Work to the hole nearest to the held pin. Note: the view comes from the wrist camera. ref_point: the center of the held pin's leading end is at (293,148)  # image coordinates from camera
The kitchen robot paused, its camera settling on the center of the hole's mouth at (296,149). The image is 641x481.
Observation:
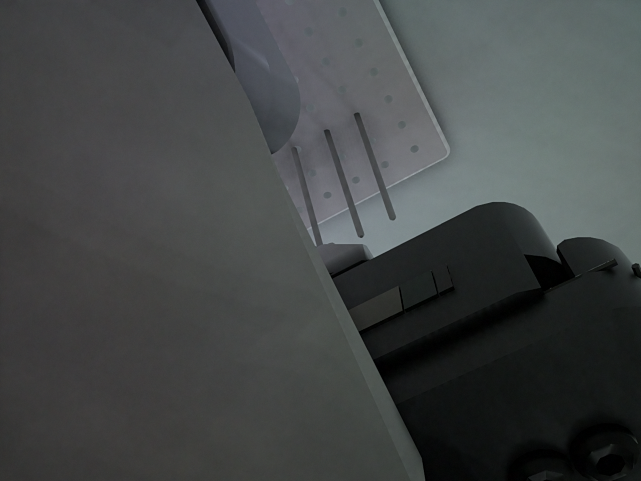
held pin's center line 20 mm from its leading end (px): (306,195)
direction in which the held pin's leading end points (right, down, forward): [-0.20, -0.72, 0.67]
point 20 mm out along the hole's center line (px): (305,190)
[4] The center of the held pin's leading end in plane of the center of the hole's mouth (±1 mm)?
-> yes
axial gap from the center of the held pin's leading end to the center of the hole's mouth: 1 mm
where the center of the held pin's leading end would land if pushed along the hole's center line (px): (293,146)
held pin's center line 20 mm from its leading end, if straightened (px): (302,189)
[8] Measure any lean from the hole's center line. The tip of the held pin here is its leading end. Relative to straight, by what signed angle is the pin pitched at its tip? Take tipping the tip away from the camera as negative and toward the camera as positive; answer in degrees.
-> +7°
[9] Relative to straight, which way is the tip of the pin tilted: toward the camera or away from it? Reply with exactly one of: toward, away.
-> toward
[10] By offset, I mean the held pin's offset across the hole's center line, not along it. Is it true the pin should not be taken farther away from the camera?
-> No
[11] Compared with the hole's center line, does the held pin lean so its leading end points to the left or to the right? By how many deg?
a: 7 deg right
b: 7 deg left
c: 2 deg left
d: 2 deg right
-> c
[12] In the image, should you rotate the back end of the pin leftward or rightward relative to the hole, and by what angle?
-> Leftward, 2°
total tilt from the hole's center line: 7 deg
